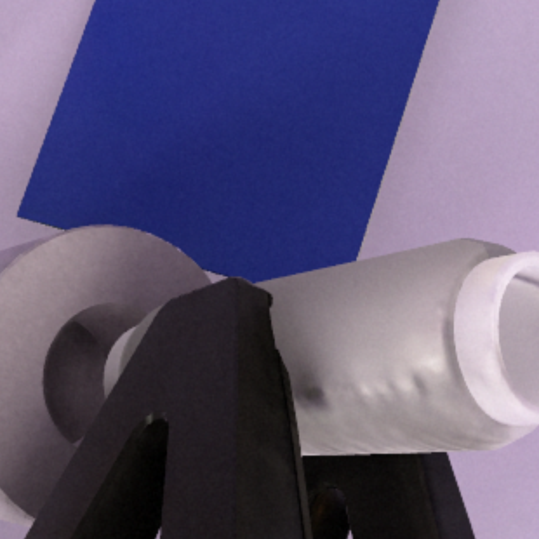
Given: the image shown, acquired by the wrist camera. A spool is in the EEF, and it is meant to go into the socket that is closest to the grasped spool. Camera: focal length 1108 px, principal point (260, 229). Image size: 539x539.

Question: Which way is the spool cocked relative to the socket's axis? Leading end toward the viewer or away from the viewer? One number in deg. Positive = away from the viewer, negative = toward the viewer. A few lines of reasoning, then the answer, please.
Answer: Leading end at (152, 382)
50 mm back along its center line: (468, 344)
If it were straight, that would be at (429, 375)
The difference has a component of 43.4 px away from the viewer
At about 8.49 px/mm, that's 43.4 / 8.49 = 5.1 mm
Its tail end leans asin(5.1 / 50) = 6° that way, so its leading end points toward the viewer
Answer: -6
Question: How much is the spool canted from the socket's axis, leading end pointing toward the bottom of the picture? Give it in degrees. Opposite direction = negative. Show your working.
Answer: Leading end at (152, 382)
50 mm back along its center line: (468, 344)
If it were straight, that would be at (429, 375)
The difference has a component of 30.3 px toward the top of the picture
At about 11.58 px/mm, that's 30.3 / 11.58 = 2.6 mm
Its tail end leans asin(2.6 / 50) = 3° that way, so its leading end points toward the bottom of the picture
Answer: 3
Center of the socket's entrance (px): (114, 379)
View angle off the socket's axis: 26°
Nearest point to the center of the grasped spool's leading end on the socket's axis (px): (155, 378)
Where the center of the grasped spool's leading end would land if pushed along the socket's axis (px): (112, 383)
